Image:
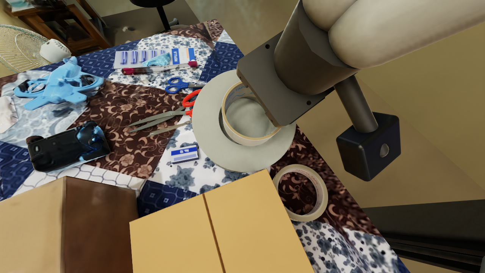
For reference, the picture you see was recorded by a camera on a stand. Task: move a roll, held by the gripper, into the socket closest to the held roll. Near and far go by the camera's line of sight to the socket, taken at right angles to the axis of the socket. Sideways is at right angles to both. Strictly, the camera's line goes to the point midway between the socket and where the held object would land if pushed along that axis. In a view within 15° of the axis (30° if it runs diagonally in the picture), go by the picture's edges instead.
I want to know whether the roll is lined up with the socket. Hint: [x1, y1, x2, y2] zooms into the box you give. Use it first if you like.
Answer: [180, 60, 310, 190]
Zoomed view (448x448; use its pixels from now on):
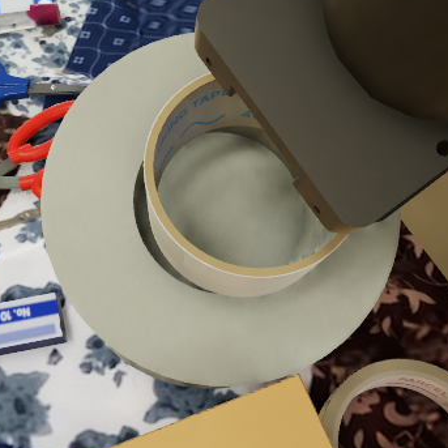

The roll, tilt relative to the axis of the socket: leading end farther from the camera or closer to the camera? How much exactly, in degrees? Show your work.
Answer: Leading end at (241, 205)
30 mm back along its center line: (251, 181)
If it were straight, that would be at (253, 188)
The difference has a component of 4.8 px farther from the camera
At about 2.45 px/mm, that's 4.8 / 2.45 = 2.0 mm
Its back end leans asin(2.0 / 30) = 4° that way, so its leading end points closer to the camera
Answer: 4° closer

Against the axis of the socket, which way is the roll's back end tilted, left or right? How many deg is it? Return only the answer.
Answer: 4° left
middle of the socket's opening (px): (226, 201)
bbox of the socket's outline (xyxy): [133, 112, 317, 294]
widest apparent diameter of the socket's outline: 186 px
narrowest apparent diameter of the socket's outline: 179 px
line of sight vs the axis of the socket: 15°

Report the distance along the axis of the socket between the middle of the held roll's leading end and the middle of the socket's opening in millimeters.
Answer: Unclear from nearly end-on: probably 3 to 30 mm. A side view would settle it.
